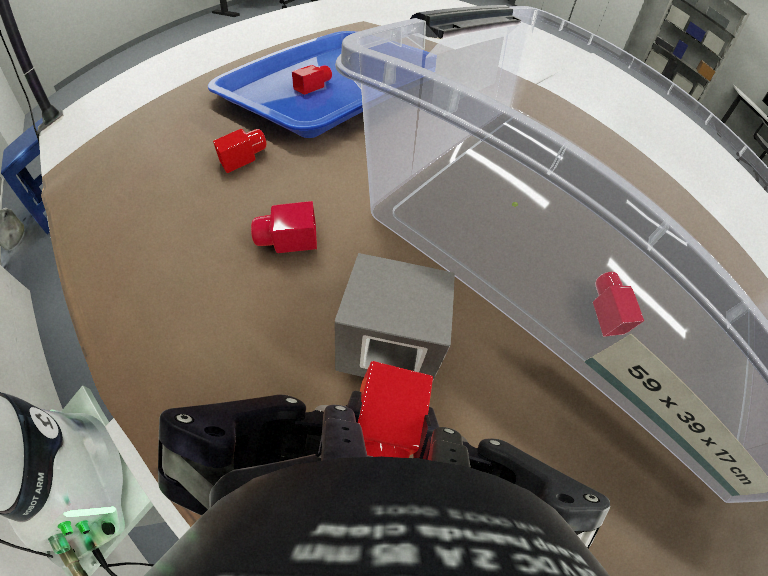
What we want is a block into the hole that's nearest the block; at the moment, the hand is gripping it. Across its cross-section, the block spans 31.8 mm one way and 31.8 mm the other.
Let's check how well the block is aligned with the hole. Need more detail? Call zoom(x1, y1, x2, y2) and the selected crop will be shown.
zoom(300, 250, 530, 480)
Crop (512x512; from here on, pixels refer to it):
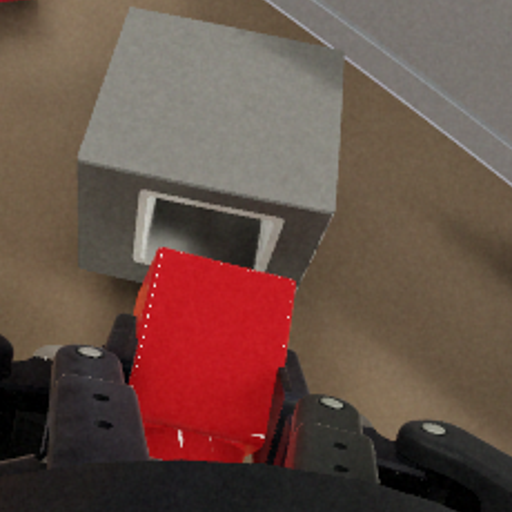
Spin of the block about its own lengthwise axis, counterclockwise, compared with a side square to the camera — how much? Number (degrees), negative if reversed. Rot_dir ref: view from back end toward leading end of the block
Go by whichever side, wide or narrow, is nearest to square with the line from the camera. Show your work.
Across its leading end, its midline runs from [147, 271] to [276, 303]
Square to the camera, that would run from [146, 275] to [278, 299]
So it's rolled about 9° clockwise
Answer: -9
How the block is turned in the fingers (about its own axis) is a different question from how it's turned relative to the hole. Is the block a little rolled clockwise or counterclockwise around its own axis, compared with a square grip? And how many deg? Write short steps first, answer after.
Across its leading end, its midline runs from [147, 271] to [276, 303]
Square in the fingers, that would run from [146, 273] to [278, 301]
So it's rolled about 5° clockwise
Answer: Clockwise, 5°
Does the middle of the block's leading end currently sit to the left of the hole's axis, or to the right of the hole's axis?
Right
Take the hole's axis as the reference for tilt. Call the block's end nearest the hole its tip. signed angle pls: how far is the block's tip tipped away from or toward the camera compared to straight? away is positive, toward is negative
-5°
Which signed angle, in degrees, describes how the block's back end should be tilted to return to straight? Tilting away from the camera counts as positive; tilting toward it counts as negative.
-5°
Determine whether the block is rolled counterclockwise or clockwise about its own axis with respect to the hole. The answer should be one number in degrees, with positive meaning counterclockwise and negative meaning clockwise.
-7
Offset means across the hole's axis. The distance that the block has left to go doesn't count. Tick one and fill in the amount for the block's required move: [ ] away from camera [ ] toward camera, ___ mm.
Away from camera, 16.0 mm
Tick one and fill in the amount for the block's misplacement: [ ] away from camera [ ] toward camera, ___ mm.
Toward camera, 16.0 mm
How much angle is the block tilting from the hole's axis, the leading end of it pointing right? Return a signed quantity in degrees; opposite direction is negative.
0
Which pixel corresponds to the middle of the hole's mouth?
[203, 242]
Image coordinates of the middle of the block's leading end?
[212, 288]
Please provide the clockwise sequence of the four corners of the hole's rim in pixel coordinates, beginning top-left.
[147, 195], [275, 221], [252, 282], [140, 258]
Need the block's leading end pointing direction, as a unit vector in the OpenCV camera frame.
[0.19, -0.77, 0.61]
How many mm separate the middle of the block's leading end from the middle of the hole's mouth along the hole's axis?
21.9 mm
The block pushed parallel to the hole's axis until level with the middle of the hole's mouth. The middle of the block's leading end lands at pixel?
[226, 212]
